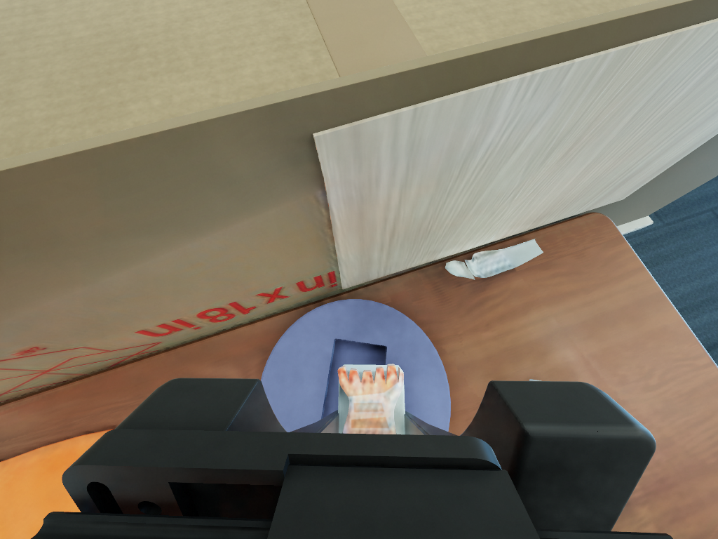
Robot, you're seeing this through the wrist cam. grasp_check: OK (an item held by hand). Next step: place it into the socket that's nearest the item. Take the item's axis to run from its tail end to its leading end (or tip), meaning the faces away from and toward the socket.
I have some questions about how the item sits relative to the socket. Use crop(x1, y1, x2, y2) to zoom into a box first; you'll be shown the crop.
crop(220, 279, 480, 539)
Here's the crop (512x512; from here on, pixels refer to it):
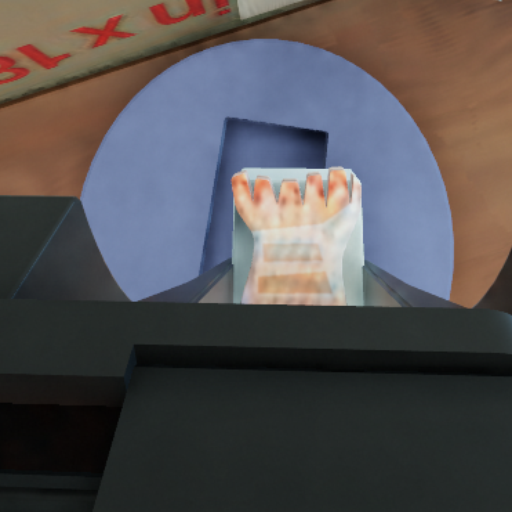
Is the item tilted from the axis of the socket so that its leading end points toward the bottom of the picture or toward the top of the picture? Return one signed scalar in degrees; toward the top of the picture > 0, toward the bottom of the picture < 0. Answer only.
+5
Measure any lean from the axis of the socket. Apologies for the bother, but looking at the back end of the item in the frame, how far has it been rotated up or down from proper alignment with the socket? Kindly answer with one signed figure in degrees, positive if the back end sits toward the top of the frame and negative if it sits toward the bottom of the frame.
-5°
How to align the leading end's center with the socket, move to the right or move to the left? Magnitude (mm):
left, 11.5 mm
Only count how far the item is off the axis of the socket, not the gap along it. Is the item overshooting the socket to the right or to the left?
right
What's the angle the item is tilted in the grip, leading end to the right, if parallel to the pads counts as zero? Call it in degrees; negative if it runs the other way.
0
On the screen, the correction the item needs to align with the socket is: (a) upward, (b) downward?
(a) upward
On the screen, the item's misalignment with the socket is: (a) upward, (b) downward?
(b) downward
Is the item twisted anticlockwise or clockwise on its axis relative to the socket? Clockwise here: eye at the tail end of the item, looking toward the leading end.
anticlockwise
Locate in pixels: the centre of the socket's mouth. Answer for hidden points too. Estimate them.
[263, 226]
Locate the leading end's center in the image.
[297, 281]
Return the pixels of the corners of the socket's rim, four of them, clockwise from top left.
[224, 116], [328, 131], [306, 353], [189, 332]
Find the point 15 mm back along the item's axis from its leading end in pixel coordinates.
[298, 302]
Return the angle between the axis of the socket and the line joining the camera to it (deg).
10 degrees
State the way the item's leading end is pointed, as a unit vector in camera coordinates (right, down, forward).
[0.04, 0.23, 0.97]
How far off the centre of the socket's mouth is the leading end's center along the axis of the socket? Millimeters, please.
Can't tell exactly from nearly end-on: roughly 13 to 34 mm. A side view would help.
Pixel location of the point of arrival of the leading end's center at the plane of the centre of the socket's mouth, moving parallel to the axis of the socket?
[295, 267]
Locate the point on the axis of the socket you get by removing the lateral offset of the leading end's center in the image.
[261, 236]
